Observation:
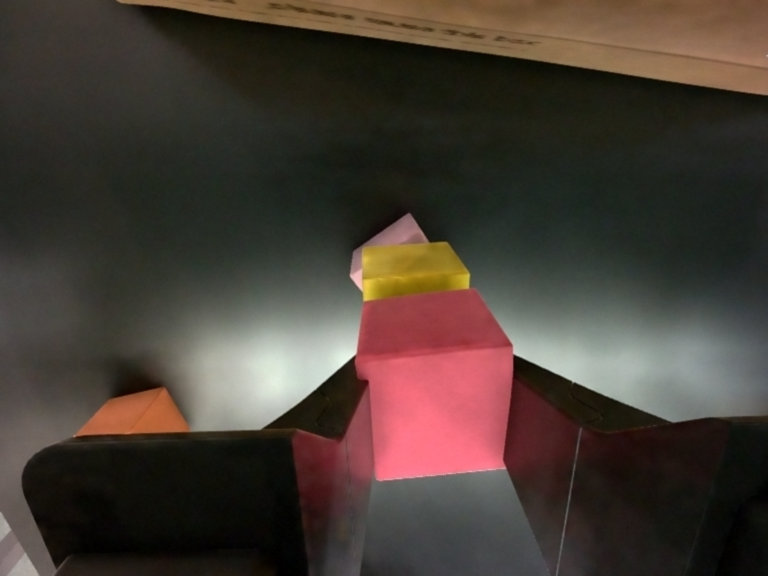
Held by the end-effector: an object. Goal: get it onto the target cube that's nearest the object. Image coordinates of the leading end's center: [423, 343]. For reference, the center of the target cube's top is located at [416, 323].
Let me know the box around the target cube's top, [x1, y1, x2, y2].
[361, 271, 470, 369]
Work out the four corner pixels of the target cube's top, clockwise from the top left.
[361, 278], [470, 271], [466, 362], [368, 369]
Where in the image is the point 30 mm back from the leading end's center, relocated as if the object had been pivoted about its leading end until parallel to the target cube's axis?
[440, 408]
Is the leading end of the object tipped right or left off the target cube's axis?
right
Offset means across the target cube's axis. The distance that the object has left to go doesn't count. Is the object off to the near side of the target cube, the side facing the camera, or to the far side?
far
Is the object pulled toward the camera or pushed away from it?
pushed
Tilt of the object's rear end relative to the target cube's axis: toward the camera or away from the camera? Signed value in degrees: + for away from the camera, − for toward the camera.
-2.8
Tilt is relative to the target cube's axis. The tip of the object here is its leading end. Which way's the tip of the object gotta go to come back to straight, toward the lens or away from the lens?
Toward
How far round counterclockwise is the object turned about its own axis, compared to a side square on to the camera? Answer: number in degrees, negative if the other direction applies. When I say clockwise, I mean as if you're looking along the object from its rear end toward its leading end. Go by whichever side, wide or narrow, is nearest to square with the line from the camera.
-5.7
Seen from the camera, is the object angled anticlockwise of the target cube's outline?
Yes
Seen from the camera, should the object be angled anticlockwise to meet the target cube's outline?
No
